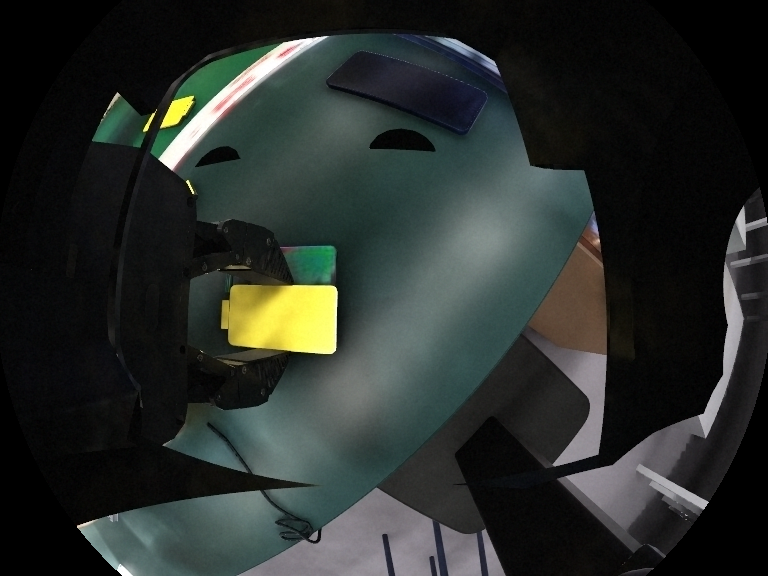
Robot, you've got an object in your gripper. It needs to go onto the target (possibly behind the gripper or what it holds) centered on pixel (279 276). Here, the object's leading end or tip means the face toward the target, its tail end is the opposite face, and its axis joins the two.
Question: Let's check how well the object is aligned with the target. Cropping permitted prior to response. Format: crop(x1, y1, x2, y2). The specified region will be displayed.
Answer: crop(160, 220, 410, 470)
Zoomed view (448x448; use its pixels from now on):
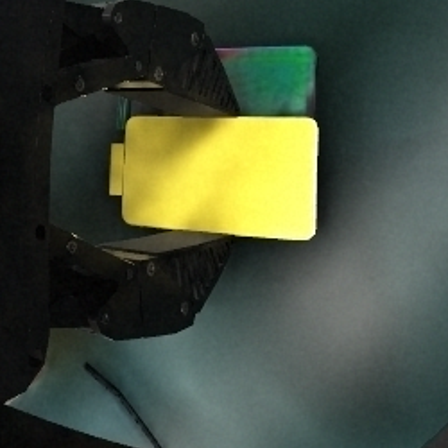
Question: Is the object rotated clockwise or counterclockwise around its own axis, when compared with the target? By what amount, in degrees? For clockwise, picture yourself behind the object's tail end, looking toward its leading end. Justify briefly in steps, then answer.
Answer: Across its leading end, its midline runs from (210, 233) to (214, 116)
Matched to the target, that would run from (211, 233) to (214, 116)
So it's rolled about 0°
So: 0°
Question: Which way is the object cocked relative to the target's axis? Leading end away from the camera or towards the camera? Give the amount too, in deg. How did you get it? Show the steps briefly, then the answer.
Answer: If it were straight, the object would be seen about 25° from end-on
It's seen about 25° from end-on
Its tail end leans 25 - 25 = 0°
So: 0°
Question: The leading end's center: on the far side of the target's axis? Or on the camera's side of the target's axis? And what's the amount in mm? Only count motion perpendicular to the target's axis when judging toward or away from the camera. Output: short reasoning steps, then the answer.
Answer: Leading end at (211, 174), target at (214, 102)
Gap along the axis ≈ 5.8 mm
Pushed straight on, it lands at (217, 174)
Its miss has a component of 14.1 px towards the camera
Scale that way ≈ 1.98 px/mm
Offset = 14.1 / 1.98 = 7.1 mm
So: Camera's side, 7.1 mm
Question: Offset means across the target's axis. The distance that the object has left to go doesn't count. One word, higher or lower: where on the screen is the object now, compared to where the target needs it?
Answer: lower
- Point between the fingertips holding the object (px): (211, 174)
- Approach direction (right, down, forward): [0.04, 0.10, 0.99]
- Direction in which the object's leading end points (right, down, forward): [0.05, 0.13, 0.99]
